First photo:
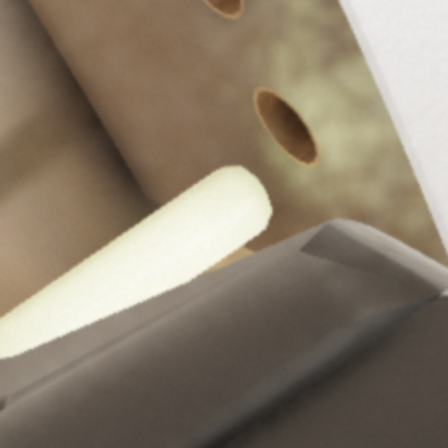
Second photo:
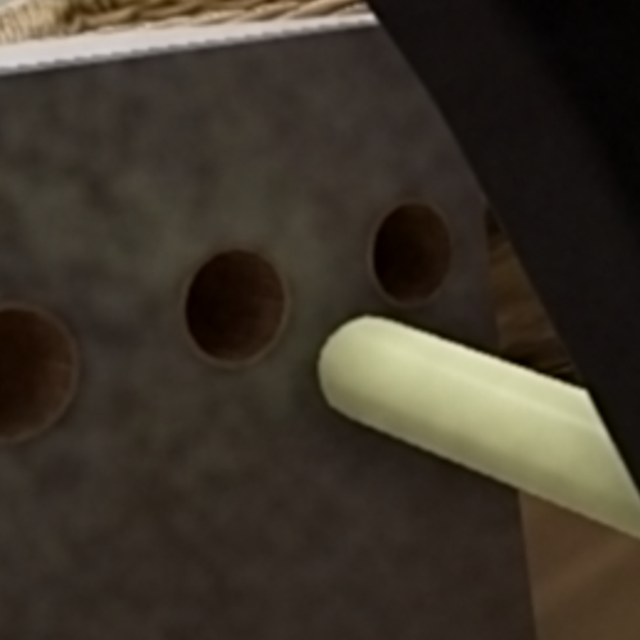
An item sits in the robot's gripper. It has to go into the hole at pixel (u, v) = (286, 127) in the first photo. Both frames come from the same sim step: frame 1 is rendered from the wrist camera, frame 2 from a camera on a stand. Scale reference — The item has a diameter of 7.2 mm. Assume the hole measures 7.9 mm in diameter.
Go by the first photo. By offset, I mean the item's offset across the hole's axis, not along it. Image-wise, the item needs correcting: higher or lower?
Higher
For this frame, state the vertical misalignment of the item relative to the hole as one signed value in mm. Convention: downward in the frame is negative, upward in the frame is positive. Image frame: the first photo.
-2.8 mm
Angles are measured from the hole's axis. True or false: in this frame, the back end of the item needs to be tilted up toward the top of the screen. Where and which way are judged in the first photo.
False
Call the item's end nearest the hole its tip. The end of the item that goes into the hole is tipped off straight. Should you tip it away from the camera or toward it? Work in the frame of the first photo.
away
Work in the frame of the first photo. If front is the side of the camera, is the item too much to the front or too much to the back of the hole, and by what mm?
Too much to the back, 8.0 mm.
